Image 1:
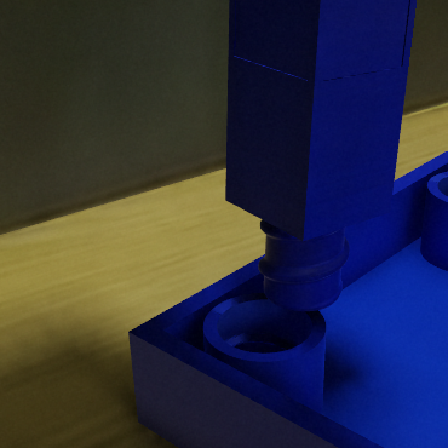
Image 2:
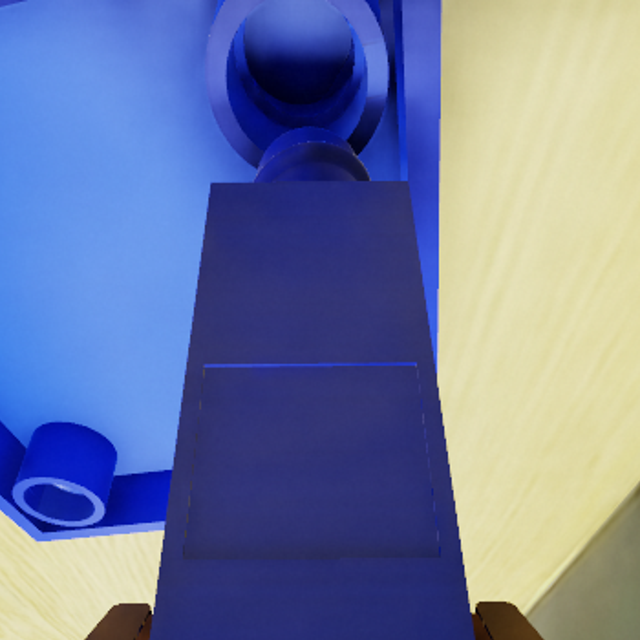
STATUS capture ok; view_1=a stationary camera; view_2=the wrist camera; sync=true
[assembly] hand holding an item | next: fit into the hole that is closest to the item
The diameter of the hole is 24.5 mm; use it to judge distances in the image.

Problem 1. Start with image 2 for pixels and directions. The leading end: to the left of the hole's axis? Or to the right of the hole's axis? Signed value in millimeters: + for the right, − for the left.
2.7
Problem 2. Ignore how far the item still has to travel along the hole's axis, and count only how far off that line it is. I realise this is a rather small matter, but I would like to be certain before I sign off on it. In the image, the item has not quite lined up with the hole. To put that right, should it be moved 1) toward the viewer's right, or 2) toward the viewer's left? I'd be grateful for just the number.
2
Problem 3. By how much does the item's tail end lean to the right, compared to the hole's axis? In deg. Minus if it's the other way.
1
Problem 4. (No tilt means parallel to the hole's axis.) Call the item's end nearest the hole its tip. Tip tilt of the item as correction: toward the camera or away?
As correction, the tip should be tilted 4° away from the camera.
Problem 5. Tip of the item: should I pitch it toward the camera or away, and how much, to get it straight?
Away, 4°
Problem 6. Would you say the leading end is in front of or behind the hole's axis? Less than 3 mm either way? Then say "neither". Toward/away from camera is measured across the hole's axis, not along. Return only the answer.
Behind
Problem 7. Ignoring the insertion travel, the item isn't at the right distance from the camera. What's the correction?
Bring it closer to the camera.
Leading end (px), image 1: [301, 293]
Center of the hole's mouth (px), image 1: [264, 325]
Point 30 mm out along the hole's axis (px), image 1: [264, 220]
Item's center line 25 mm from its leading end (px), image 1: [308, 206]
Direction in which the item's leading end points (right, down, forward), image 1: [-0.04, 0.88, 0.48]
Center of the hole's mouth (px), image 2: [297, 86]
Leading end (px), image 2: [309, 182]
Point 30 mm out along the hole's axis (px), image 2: [293, 176]
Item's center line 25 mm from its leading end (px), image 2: [309, 268]
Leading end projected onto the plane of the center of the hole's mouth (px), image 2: [309, 174]
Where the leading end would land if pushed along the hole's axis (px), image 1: [301, 302]
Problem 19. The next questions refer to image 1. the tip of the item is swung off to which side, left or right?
left
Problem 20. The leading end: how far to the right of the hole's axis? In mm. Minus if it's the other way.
9.6
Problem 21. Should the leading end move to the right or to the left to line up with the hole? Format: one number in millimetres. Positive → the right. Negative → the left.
-9.6
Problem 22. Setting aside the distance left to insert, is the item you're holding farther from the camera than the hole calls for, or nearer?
Farther
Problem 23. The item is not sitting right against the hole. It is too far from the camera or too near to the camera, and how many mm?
Too far from the camera, by 11.0 mm.
